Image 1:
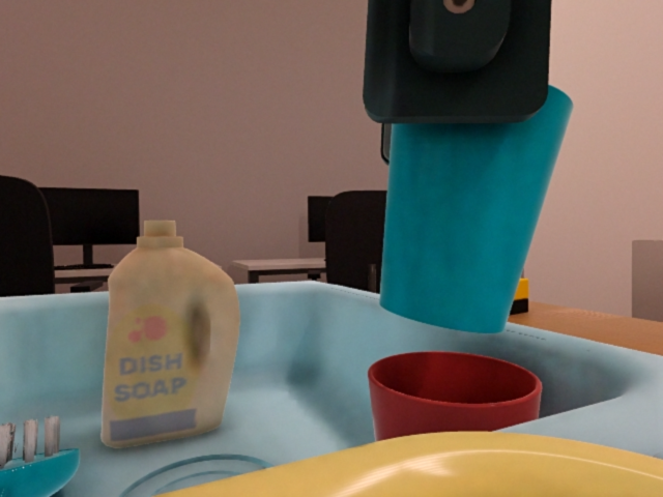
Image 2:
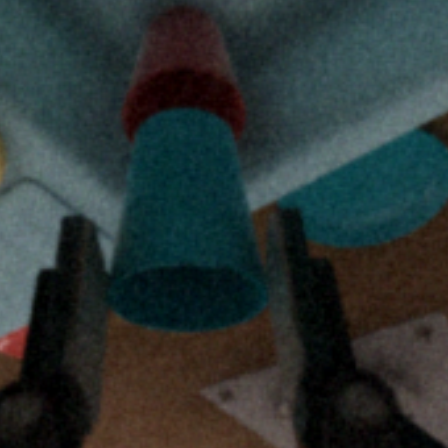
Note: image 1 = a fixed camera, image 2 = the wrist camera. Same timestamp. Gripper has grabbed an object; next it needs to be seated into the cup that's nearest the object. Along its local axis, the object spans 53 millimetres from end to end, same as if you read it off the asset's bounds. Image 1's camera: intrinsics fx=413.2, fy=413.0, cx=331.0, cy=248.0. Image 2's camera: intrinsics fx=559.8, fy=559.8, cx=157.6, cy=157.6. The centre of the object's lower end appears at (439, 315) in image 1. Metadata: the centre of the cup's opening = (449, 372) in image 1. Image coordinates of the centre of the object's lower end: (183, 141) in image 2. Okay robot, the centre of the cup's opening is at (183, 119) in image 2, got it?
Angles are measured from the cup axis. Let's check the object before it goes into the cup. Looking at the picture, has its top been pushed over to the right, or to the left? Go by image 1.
Right

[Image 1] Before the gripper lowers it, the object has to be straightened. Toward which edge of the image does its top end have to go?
Left

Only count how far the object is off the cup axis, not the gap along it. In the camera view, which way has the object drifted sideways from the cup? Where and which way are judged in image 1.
To the left

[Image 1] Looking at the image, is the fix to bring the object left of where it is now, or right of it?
The fix is to bring it right.
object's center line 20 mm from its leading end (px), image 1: (453, 237)
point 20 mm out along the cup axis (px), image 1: (449, 294)
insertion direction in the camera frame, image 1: [0.01, 1.00, 0.02]
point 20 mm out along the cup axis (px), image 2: (183, 158)
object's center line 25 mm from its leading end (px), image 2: (185, 208)
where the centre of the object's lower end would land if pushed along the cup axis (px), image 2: (183, 113)
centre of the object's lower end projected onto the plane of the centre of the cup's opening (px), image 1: (439, 372)
